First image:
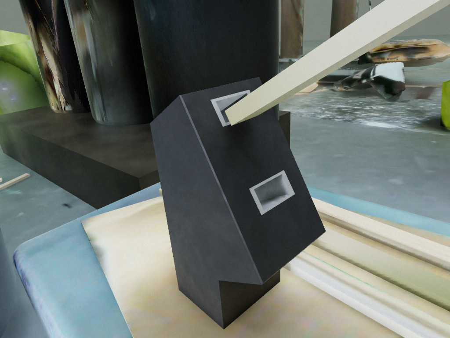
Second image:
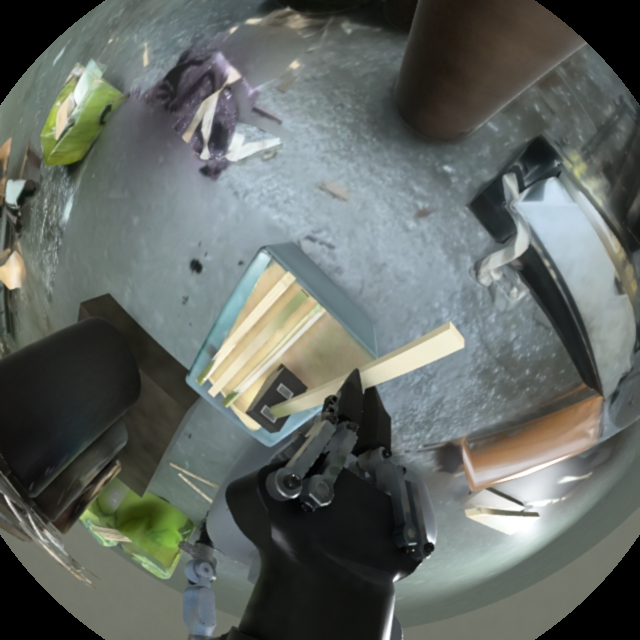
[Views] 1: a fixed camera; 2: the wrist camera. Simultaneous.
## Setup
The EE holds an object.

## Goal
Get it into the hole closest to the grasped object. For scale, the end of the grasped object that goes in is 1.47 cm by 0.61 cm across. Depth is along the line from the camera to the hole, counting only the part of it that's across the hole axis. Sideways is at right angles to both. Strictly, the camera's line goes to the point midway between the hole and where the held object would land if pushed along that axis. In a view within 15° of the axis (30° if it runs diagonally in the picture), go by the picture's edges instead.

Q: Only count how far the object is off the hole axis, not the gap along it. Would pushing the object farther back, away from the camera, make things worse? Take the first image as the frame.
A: No
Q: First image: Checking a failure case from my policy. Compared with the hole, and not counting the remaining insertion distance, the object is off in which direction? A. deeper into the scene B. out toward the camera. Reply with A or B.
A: B
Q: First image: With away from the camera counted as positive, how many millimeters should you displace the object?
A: 3 mm
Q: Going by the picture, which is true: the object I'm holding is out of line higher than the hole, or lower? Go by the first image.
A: lower
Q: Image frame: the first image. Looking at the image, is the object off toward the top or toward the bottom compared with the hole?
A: It's off toward the bottom of the image.
